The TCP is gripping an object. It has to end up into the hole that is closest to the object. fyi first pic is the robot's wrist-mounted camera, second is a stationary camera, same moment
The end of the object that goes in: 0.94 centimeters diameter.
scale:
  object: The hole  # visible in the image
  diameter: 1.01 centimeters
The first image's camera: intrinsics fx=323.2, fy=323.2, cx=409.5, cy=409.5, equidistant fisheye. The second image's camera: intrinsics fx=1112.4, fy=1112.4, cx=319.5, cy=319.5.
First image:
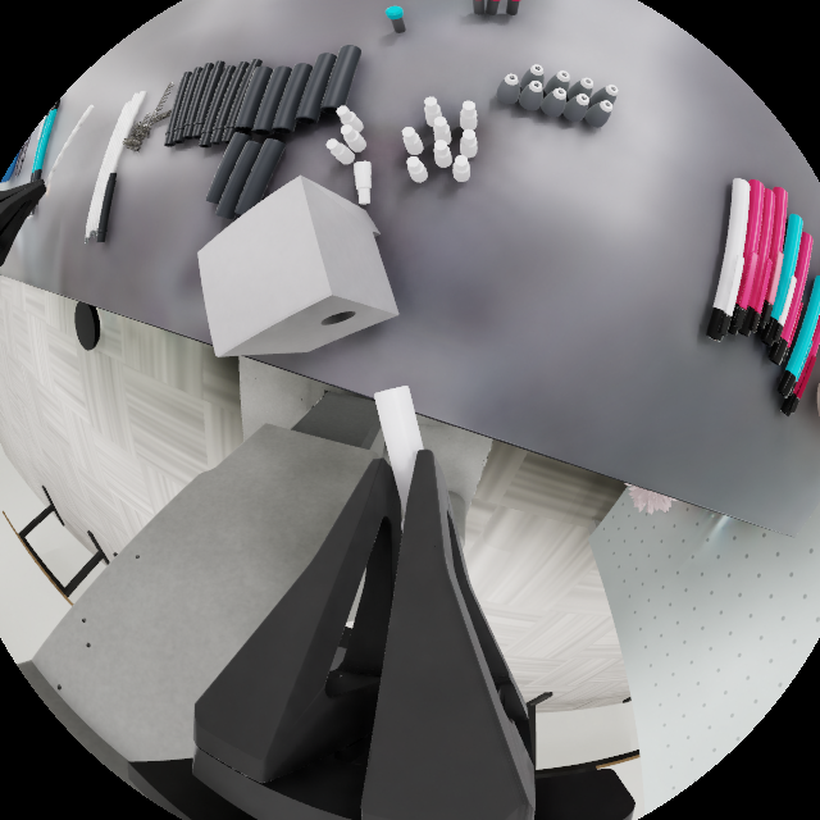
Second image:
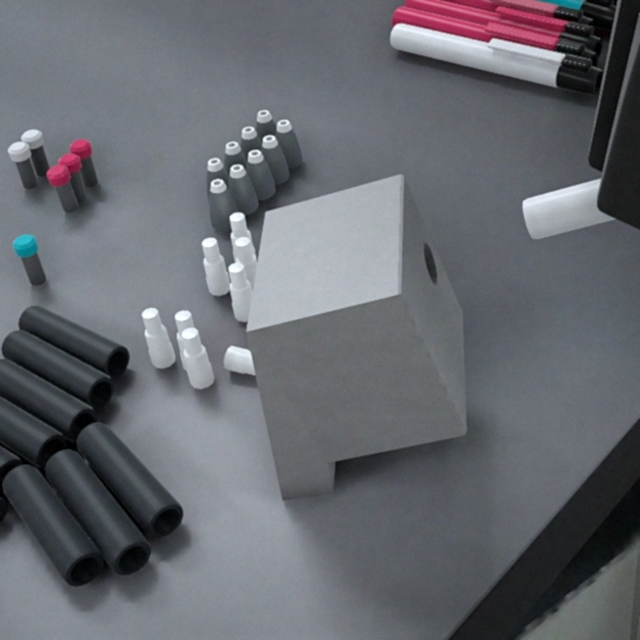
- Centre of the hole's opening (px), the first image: (338, 318)
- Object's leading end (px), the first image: (390, 389)
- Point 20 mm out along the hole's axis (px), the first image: (359, 387)
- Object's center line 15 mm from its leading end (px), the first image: (404, 443)
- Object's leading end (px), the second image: (528, 219)
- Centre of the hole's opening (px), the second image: (430, 263)
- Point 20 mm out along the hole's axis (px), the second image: (515, 242)
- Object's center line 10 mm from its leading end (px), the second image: (571, 208)
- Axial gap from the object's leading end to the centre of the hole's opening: 0.0232 m
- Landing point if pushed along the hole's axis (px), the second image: (432, 244)
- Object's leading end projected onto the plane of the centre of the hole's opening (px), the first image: (365, 307)
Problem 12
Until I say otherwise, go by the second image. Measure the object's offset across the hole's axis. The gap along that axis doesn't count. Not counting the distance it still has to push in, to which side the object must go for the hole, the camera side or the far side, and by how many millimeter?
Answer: To the camera side, 7.1 mm.
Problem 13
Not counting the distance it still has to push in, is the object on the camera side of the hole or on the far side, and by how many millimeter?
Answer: On the far side, 7.1 mm.
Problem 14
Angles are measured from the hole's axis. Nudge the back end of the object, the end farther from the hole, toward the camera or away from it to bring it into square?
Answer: Away from it
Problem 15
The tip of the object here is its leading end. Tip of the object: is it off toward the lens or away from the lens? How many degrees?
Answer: Away from the lens, 4°
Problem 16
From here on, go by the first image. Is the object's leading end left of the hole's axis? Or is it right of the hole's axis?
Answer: Right
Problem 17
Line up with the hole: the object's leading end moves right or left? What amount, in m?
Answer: 0.0080 m left
